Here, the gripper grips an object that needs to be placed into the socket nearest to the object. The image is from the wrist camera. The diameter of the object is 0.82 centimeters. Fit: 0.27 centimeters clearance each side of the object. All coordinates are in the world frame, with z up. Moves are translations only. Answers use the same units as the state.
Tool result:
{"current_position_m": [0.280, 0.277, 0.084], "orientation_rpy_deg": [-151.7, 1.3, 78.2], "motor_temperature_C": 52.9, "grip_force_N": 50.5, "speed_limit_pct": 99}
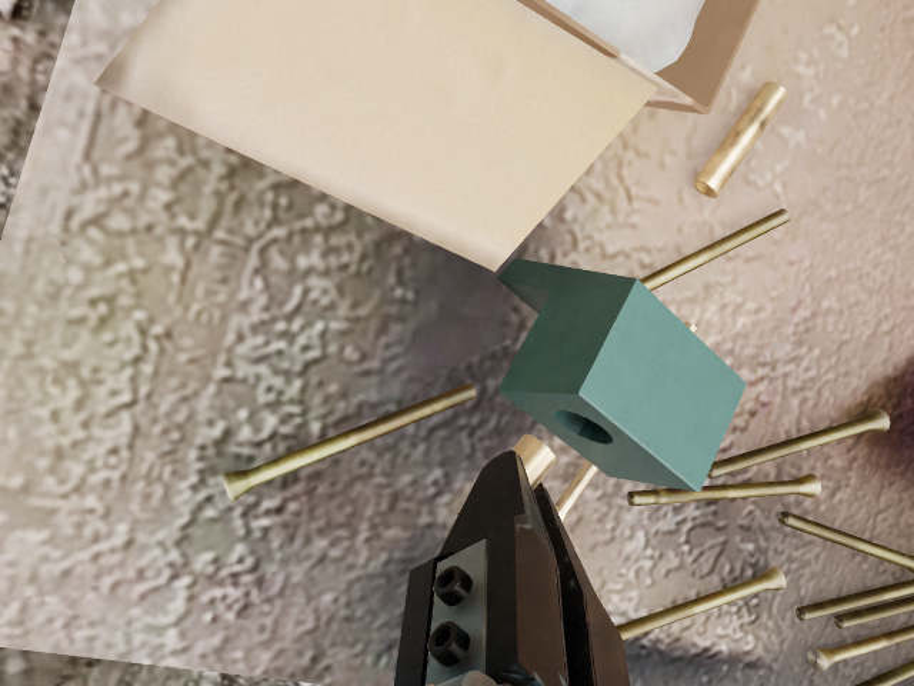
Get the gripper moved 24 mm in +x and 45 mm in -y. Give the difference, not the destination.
[0.024, -0.045, 0.000]
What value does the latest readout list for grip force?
50.5 N
